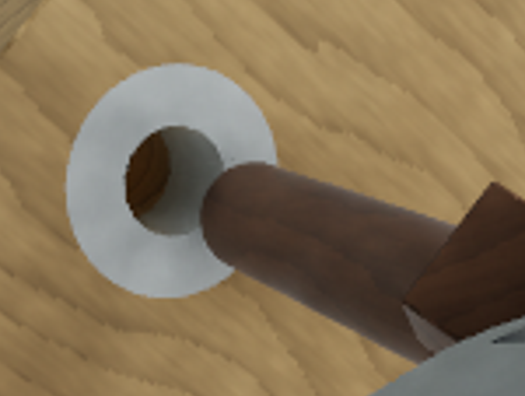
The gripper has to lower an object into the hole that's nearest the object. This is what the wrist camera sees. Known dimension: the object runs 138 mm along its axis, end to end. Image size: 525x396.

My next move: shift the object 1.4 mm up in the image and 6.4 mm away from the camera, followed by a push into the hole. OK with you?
No. That move goes the wrong way. Swing the object's tail end 3° up in the image and 10° away from the camera, pivoting on its leading end. Shift the object 1.4 mm up in the image and 6.4 mm toward the camera. Then guide it straight in.
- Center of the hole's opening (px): (175, 181)
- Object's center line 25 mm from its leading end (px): (322, 245)
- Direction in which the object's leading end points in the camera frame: [-0.37, -0.02, 0.93]
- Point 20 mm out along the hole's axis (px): (268, 202)
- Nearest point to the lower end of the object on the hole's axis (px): (190, 184)
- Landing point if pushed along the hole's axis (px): (225, 207)
